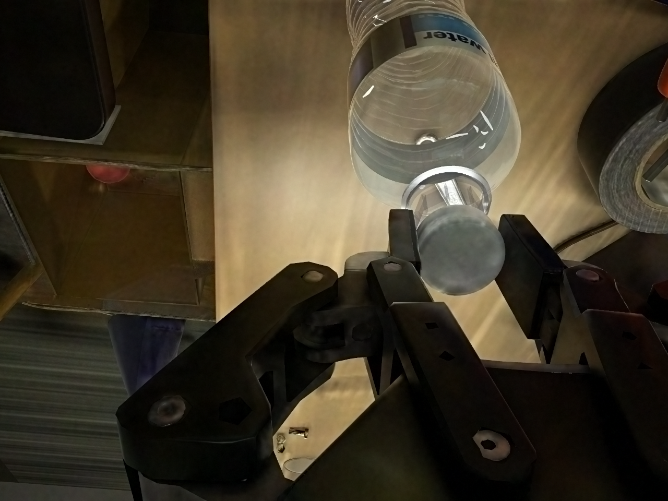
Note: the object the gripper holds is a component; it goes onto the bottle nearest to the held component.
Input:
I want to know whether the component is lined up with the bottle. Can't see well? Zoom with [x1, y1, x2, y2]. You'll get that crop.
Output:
[390, 170, 510, 290]
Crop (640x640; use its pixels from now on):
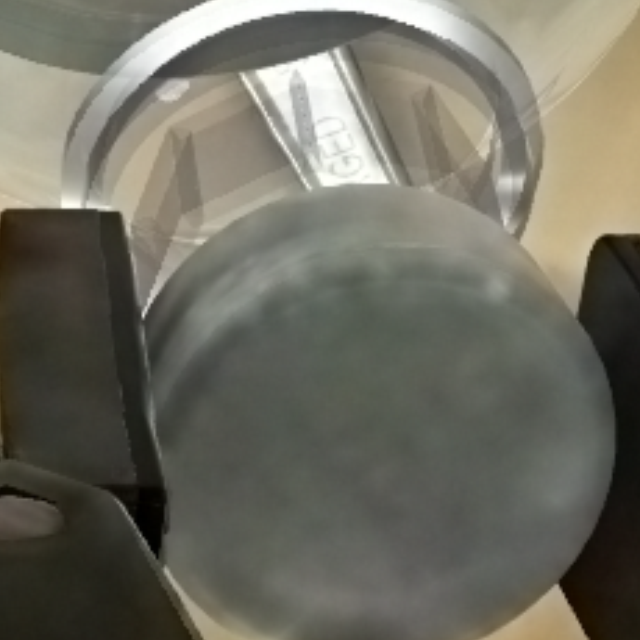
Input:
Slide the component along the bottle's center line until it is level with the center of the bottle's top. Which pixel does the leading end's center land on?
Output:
(330, 319)
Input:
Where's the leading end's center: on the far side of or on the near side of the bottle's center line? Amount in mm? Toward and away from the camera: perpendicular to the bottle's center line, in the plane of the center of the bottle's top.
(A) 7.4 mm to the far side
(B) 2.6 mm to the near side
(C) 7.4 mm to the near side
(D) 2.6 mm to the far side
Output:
D
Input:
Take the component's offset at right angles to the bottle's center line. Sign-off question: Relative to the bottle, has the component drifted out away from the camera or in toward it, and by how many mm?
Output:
Out away from the camera, 2.6 mm
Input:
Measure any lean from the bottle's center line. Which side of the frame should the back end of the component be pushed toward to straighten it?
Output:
Left
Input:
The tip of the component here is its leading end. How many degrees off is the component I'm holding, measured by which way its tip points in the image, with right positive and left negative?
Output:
-4°
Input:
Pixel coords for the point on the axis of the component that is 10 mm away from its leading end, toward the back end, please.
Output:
(374, 473)
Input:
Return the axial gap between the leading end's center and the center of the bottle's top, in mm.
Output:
6.2 mm
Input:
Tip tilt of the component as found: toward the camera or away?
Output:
As found, the tip is tilted 19° away from the camera.
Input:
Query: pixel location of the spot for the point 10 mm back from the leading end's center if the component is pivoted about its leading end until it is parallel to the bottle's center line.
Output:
(369, 521)
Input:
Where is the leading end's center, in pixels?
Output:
(344, 393)
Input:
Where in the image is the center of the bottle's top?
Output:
(324, 289)
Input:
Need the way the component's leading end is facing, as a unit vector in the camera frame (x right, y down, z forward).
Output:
[0.04, -0.46, 0.89]
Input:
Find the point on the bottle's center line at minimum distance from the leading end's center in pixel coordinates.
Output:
(338, 363)
